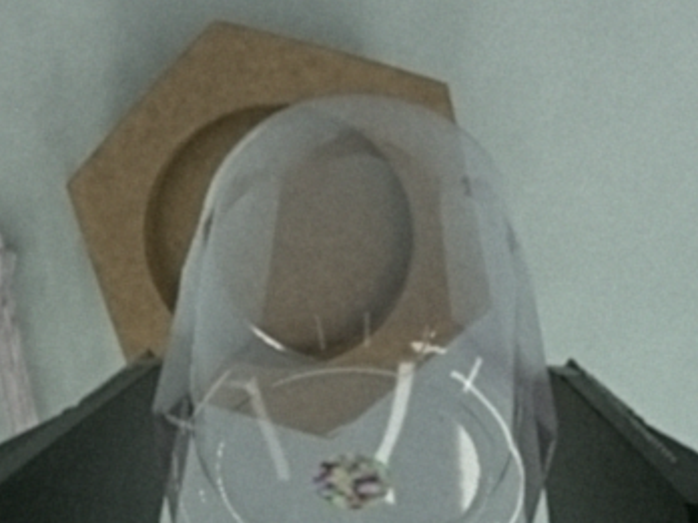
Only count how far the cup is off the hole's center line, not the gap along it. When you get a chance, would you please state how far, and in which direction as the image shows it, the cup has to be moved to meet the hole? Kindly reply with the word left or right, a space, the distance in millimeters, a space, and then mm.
left 27.1 mm
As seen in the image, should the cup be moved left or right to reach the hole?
Left
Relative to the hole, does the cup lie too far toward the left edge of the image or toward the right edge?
It lies too far toward the right edge.
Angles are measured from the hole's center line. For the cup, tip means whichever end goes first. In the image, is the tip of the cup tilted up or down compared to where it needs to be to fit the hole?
up
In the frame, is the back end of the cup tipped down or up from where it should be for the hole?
down
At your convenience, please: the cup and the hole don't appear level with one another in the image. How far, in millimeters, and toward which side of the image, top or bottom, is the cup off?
Toward the top, 7.9 mm
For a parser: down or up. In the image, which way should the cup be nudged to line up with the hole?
down
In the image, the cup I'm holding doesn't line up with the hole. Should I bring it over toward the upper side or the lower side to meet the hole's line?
lower
